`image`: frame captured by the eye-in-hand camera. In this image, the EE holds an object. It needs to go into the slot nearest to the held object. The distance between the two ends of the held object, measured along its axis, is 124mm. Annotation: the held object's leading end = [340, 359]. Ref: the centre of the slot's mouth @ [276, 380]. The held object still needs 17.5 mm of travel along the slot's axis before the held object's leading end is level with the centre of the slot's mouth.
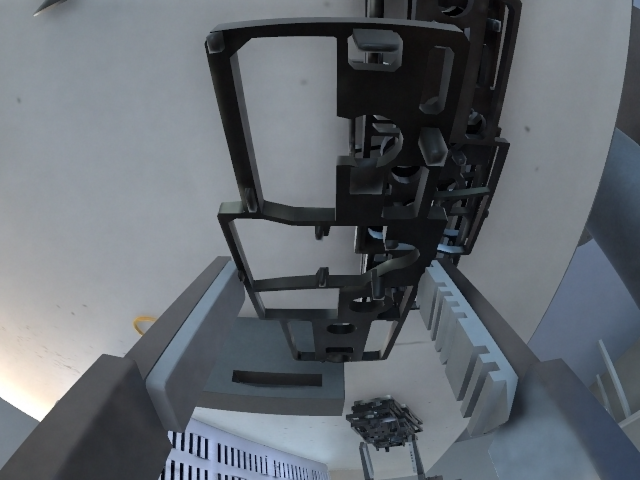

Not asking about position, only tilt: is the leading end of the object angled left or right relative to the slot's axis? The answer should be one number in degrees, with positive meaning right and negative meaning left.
2
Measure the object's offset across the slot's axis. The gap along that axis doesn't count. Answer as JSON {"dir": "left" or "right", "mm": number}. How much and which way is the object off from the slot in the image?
{"dir": "right", "mm": 29}
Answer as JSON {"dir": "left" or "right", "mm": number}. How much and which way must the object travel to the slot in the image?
{"dir": "left", "mm": 29}
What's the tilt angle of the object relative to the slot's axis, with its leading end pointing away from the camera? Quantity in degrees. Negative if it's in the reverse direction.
9
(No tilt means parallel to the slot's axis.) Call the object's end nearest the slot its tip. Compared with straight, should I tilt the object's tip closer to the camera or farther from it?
Closer to the camera.
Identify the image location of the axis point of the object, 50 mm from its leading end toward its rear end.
[344, 306]
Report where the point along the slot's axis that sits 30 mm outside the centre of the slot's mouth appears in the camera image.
[267, 350]
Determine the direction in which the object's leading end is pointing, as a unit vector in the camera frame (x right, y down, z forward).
[0.03, 0.62, 0.78]
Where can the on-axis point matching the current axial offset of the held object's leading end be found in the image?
[271, 364]
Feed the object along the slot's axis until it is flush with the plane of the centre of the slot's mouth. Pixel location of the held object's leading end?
[338, 375]
